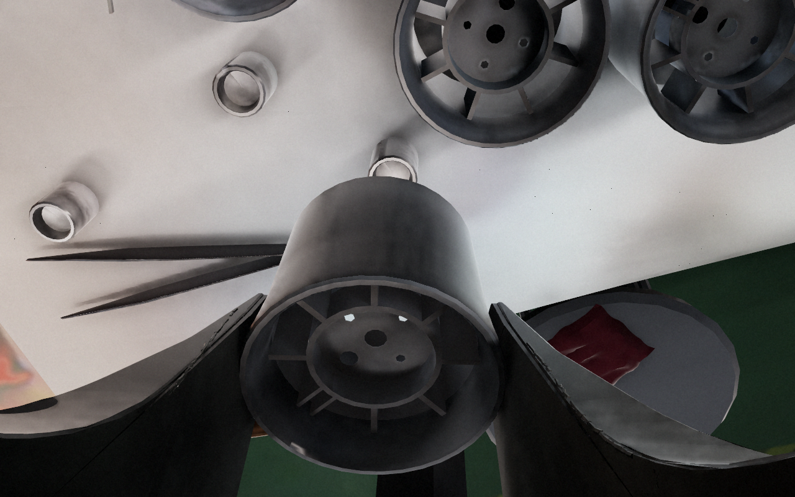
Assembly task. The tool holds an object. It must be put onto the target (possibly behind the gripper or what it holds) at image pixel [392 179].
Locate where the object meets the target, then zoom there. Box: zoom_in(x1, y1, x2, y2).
zoom_in(190, 90, 540, 440)
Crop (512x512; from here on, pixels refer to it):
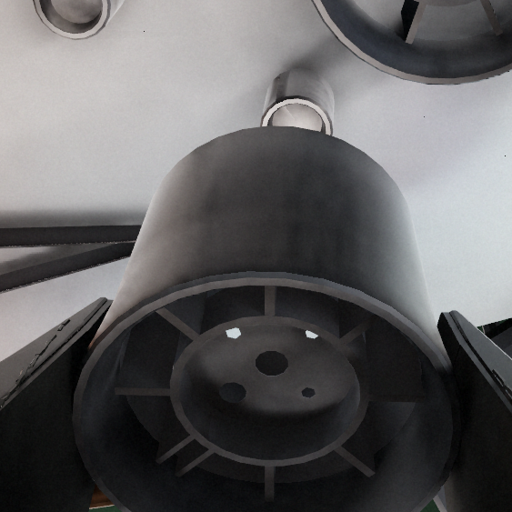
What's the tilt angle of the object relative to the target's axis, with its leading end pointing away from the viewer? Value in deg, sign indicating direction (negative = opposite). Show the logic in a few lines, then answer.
Leading end at (279, 248)
50 mm back along its center line: (266, 435)
If it were straight, that would be at (255, 432)
The difference has a component of 2.2 px away from the viewer
At about 5.11 px/mm, that's 2.2 / 5.11 = 0.4 mm
Its back end leans asin(0.4 / 50) = 0° that way
Answer: 0
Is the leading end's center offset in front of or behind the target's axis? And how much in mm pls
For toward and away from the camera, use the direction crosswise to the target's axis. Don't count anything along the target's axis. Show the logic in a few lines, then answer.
Leading end at (279, 248), target at (295, 130)
Gap along the axis ≈ 51.0 mm
Pushed straight on, it lands at (294, 137)
Its miss has a component of 7.2 px away from the viewer
Scale that way ≈ 3.77 px/mm
Offset = 7.2 / 3.77 = 1.9 mm
Answer: Behind, 1.9 mm
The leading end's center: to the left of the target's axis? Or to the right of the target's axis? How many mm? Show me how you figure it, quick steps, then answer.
Leading end at (279, 248), target at (295, 130)
Gap along the axis ≈ 51.0 mm
Pushed straight on, it lands at (294, 137)
Its miss has a component of 1.0 px to the left
Scale that way ≈ 4.12 px/mm
Offset = 1.0 / 4.12 = 0.2 mm
Answer: Left, 0.2 mm
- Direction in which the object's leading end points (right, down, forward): [0.01, -0.52, 0.85]
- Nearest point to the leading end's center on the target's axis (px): (281, 240)
